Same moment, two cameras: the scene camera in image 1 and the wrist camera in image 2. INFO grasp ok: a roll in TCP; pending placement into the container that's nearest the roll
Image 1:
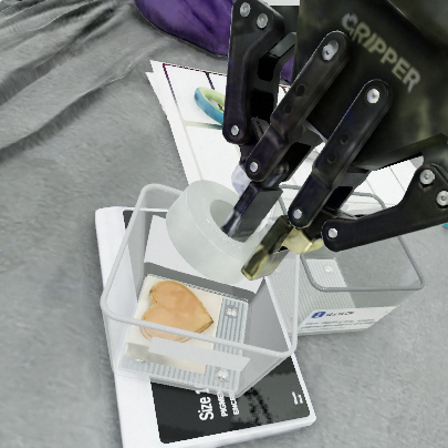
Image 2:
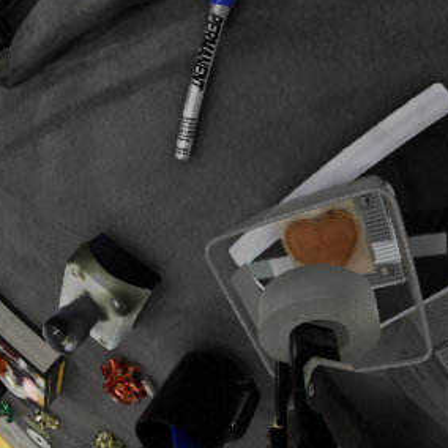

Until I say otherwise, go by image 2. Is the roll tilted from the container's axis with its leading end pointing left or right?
Left
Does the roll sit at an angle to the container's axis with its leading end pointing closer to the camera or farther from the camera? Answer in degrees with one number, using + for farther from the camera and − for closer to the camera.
-14
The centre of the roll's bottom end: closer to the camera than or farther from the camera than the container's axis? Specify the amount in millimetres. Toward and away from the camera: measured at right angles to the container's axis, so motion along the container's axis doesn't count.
7 mm closer
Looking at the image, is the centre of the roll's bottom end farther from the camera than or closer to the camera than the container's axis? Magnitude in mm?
7 mm closer
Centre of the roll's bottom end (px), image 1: [210, 242]
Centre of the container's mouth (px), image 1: [216, 263]
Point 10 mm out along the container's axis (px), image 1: [220, 251]
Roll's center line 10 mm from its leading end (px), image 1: [221, 231]
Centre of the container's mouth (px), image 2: [321, 303]
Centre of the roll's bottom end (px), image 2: [317, 304]
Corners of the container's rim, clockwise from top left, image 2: [202, 247], [387, 188], [430, 359], [276, 381]
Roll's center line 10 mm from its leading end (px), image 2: [318, 321]
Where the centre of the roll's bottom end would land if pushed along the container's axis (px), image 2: [321, 291]
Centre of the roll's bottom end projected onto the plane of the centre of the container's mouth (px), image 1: [205, 256]
